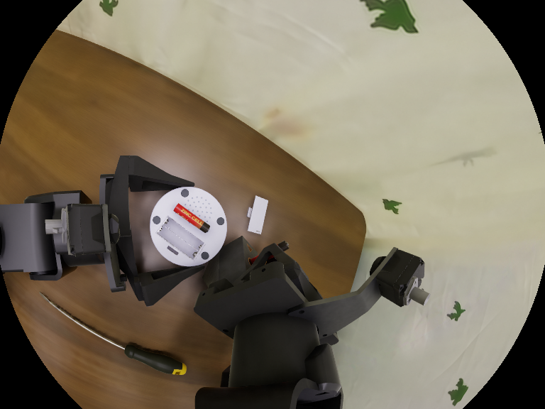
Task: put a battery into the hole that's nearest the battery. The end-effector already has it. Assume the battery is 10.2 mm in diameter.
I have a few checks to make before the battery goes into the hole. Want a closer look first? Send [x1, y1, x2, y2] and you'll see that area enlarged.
[220, 220, 320, 320]
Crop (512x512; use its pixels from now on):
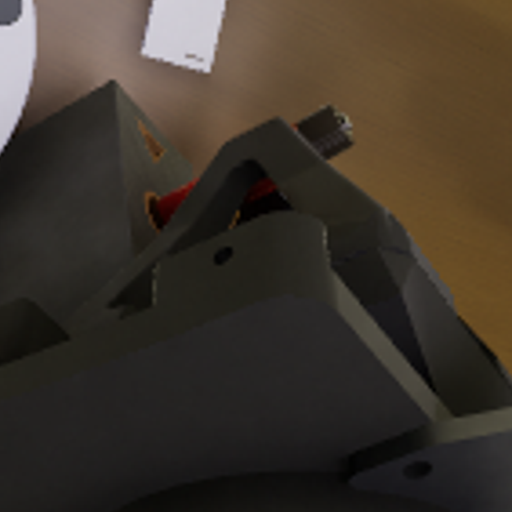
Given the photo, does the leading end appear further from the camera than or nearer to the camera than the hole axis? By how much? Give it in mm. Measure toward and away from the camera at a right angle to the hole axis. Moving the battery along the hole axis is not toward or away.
Hard to tell from this view: somewhere between 0.0 mm and 10.0 mm further. A closer look or another angle would help.
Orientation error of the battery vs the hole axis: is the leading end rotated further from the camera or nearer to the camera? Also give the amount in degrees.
further, 1°
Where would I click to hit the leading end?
(169, 219)
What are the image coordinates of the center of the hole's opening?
(163, 221)
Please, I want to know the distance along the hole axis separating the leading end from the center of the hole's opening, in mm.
0.4 mm
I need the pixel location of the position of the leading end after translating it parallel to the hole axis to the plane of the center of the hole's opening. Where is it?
(168, 220)
